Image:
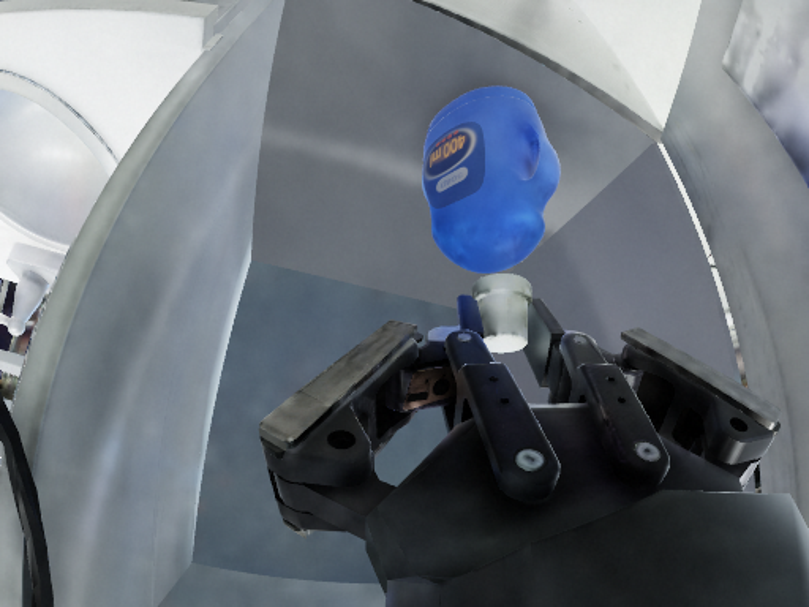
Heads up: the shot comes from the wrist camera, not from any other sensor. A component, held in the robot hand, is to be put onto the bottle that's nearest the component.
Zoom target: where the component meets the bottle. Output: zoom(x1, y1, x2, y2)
zoom(420, 210, 580, 370)
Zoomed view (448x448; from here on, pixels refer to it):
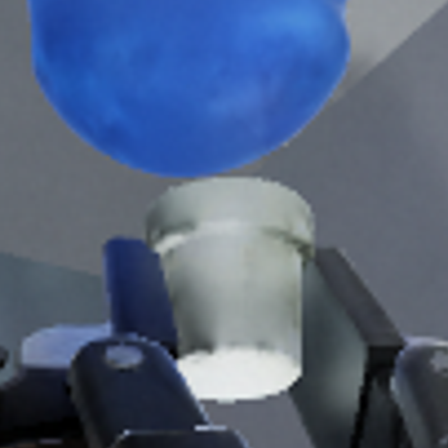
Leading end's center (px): (226, 220)
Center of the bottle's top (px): (210, 151)
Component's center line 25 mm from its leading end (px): (232, 378)
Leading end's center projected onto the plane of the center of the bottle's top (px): (219, 137)
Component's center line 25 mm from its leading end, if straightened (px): (235, 377)
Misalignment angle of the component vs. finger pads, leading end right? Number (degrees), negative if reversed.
+1
